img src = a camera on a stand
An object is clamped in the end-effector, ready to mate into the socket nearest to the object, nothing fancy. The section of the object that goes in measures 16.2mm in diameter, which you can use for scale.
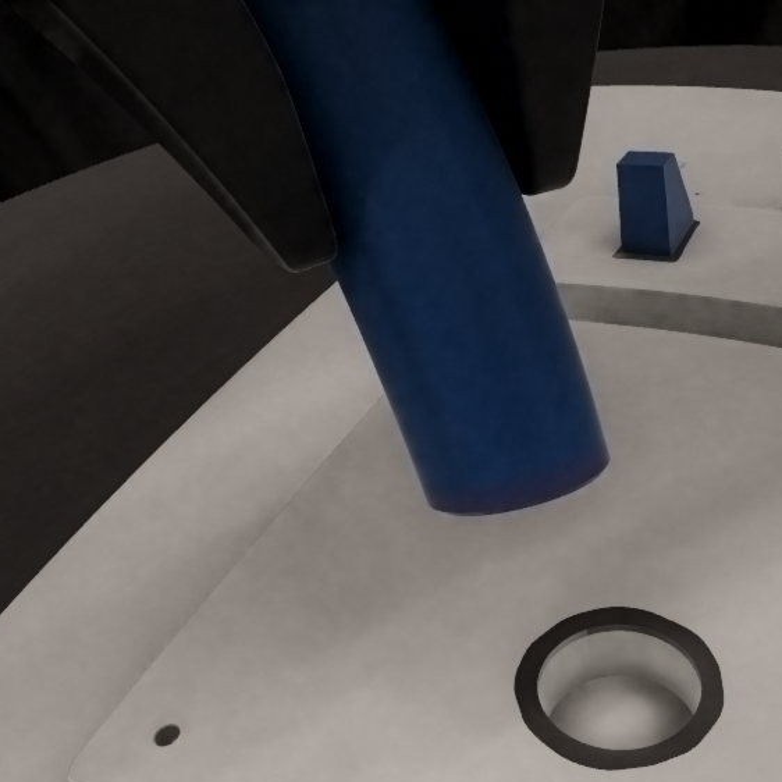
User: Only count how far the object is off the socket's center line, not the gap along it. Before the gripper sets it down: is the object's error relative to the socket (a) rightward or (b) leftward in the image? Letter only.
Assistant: b

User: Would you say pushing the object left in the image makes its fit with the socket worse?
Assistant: Yes

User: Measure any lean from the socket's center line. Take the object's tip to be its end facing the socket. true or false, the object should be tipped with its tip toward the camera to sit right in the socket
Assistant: false

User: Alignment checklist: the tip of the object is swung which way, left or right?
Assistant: right

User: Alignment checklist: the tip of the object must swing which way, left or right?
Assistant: left
